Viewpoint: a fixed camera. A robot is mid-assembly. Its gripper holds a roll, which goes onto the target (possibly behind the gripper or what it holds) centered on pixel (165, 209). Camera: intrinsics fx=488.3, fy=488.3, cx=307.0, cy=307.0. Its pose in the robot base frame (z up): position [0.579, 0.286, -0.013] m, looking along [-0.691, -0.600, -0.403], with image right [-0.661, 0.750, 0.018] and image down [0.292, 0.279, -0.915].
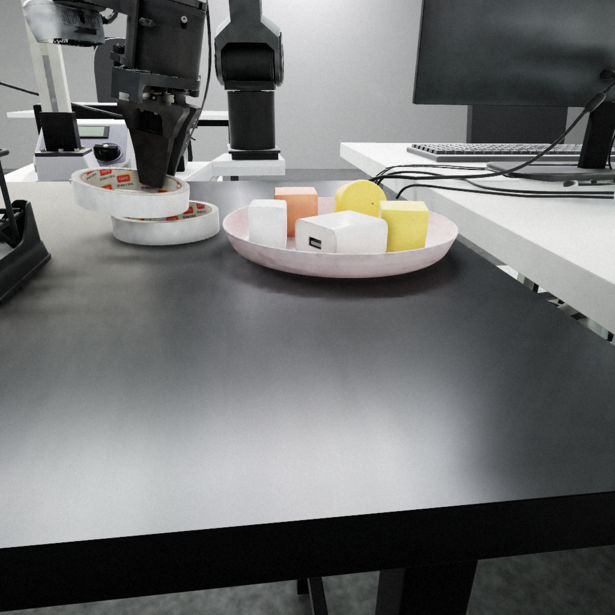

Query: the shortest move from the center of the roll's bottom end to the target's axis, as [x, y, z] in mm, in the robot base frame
[-25.1, 9.4, 0.0]
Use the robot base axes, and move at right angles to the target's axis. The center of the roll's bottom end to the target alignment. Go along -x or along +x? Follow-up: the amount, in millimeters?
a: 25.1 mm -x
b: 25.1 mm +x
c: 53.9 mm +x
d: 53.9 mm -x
a
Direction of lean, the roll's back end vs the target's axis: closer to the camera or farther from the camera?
Closer
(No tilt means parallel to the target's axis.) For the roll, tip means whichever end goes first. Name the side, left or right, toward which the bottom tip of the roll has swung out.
left
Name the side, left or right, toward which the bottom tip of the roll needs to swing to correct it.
right
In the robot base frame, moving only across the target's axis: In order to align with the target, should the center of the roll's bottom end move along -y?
No
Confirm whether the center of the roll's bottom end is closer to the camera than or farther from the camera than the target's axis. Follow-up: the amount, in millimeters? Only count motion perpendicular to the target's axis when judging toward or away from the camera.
Can't tell exactly from this view: probably between 18.0 mm closer and 1.0 mm closer. I'd look again from closer, or from another side.
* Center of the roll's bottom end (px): (132, 201)
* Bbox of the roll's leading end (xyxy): [72, 187, 188, 218]
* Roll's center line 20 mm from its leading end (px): (132, 177)
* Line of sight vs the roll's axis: 75°
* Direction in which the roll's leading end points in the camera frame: [-0.16, 0.89, 0.42]
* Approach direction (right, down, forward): [-0.02, 0.91, 0.40]
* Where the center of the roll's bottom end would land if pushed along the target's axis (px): (134, 212)
